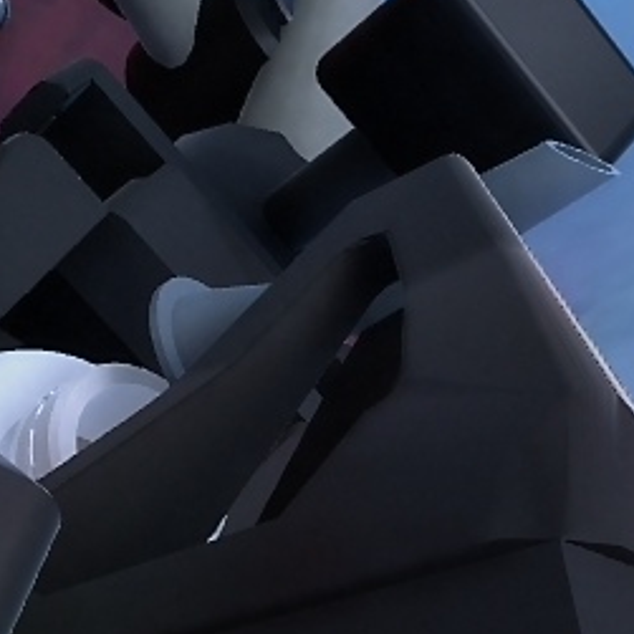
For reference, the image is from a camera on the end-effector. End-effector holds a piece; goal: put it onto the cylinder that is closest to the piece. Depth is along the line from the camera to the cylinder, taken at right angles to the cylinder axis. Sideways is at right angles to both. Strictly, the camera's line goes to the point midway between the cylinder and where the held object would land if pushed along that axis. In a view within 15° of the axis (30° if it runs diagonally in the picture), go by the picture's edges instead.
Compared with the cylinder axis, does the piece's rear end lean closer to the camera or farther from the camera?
Farther
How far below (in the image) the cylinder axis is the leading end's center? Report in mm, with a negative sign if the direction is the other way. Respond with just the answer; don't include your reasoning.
-4.4
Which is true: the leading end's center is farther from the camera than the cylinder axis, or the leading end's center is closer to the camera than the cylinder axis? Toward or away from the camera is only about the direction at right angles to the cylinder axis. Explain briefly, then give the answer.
Leading end at [214, 367], cylinder at [148, 458]
Gap along the axis ≈ 8.5 mm
Pushed straight on, it lands at [170, 398]
Its miss has a component of 52.3 px farther from the camera
Scale that way ≈ 6.16 px/mm
Offset = 52.3 / 6.16 = 8.5 mm
Answer: Farther
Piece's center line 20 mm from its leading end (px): [358, 286]
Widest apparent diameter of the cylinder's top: 221 px
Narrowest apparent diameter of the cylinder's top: 163 px
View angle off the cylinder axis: 44°
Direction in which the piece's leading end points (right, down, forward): [-0.81, 0.46, 0.36]
